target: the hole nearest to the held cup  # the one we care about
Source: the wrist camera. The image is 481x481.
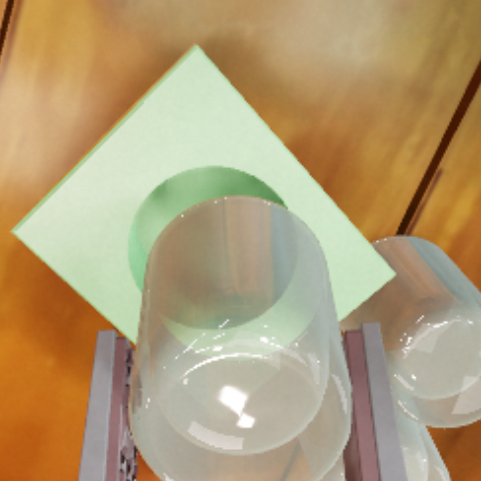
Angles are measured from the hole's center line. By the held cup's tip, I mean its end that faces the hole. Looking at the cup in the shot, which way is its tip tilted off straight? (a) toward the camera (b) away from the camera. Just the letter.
a
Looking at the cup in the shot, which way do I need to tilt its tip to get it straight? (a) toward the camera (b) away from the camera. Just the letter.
b
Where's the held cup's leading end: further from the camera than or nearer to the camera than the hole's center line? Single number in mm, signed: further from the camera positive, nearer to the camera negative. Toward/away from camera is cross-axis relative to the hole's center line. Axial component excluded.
3
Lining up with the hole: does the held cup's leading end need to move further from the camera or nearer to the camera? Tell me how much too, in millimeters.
Nearer, 3 mm
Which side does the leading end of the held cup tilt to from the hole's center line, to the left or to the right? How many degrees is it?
Right, 3°
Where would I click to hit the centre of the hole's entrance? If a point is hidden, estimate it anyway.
(213, 252)
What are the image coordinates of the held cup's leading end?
(236, 284)
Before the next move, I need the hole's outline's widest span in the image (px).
171 px
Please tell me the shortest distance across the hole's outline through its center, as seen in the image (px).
163 px
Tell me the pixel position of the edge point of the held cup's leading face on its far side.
(248, 363)
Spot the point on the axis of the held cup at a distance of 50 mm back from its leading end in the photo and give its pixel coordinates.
(239, 381)
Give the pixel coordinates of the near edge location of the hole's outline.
(199, 166)
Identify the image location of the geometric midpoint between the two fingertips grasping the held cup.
(238, 353)
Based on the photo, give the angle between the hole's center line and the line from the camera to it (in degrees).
17°
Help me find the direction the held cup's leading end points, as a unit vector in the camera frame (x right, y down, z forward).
[0.00, -0.44, 0.90]
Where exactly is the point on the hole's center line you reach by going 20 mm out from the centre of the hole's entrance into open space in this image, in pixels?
(215, 273)
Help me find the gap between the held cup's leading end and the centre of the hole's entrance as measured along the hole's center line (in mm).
23 mm
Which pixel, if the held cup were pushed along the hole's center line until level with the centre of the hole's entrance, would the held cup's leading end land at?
(231, 257)
